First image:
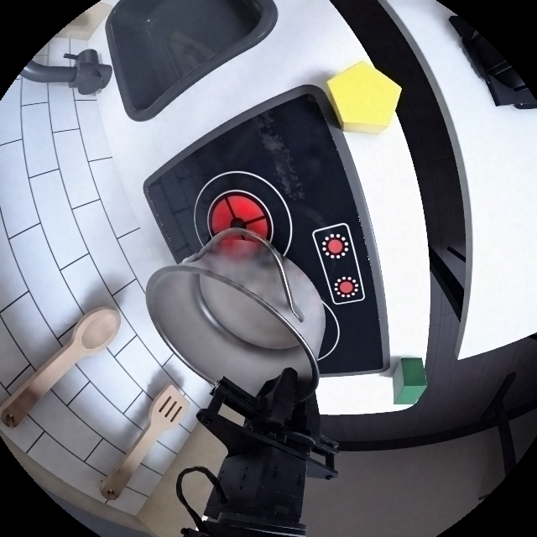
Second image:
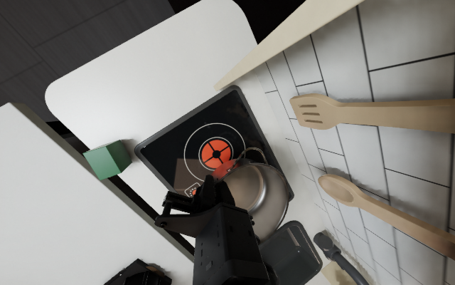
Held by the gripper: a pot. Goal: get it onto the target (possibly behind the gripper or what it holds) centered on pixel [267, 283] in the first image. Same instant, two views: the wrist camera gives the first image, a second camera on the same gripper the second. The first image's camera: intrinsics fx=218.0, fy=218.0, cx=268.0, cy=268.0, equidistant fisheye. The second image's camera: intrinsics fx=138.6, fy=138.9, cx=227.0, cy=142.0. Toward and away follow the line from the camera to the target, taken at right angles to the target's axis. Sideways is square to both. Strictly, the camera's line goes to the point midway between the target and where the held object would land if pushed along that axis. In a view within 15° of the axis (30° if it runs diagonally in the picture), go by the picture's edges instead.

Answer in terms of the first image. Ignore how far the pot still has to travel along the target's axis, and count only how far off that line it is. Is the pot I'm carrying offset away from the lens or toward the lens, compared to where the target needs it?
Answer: It's offset toward the lens.
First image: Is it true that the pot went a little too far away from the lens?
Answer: No
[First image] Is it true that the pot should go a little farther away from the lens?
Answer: Yes
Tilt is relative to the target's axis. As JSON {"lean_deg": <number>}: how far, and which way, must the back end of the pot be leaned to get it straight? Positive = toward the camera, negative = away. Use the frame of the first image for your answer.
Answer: {"lean_deg": 5}
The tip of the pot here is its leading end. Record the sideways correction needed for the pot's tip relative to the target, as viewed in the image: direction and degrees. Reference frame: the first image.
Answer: Left, 2°
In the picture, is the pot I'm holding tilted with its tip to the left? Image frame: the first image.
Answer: No
